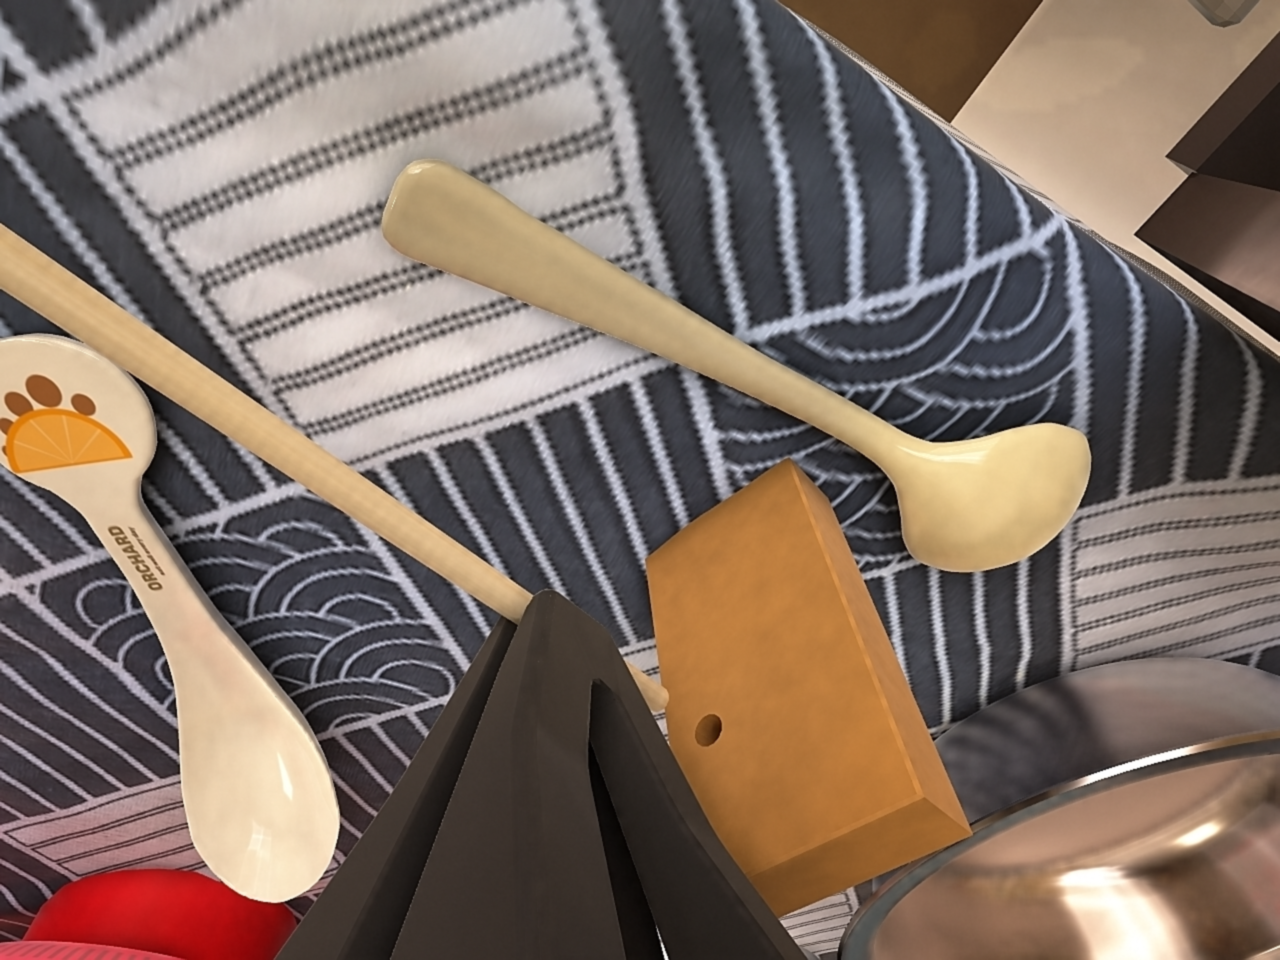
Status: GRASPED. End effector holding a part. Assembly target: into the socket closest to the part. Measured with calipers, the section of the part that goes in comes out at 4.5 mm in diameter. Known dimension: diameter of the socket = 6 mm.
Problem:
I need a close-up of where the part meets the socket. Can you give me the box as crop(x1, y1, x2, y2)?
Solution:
crop(640, 650, 770, 780)
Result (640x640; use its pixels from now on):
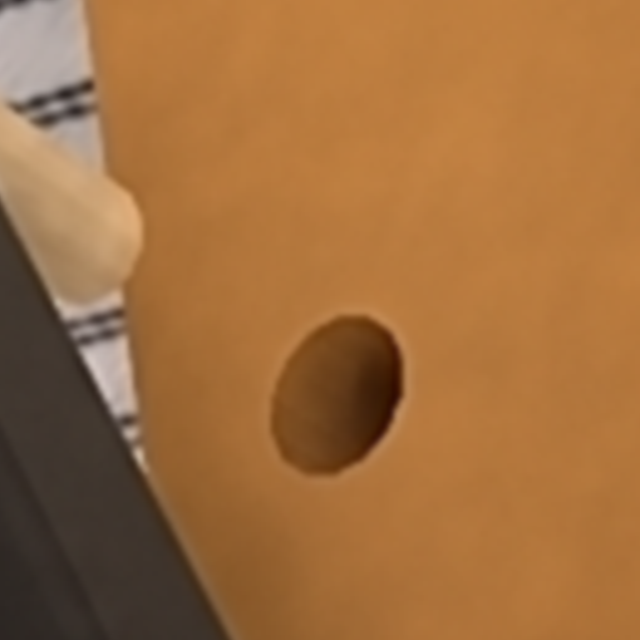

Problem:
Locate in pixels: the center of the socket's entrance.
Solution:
(336, 394)

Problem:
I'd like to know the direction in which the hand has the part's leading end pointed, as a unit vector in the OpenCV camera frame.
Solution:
[0.59, 0.56, 0.58]

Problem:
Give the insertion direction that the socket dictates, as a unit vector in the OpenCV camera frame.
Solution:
[0.64, 0.56, 0.52]

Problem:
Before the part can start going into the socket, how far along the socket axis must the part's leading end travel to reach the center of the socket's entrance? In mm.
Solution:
14.8 mm

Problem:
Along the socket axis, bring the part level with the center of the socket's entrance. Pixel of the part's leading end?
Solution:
(362, 426)

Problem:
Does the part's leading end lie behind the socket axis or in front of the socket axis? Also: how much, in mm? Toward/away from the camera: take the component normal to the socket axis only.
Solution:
1.8 mm in front

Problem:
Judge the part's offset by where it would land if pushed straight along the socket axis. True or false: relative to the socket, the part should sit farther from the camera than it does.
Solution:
True

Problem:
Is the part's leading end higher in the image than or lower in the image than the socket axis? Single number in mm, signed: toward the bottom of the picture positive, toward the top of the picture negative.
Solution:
+0.4

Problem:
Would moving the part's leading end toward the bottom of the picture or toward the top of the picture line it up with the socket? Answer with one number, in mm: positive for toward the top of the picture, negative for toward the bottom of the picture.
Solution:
+0.4
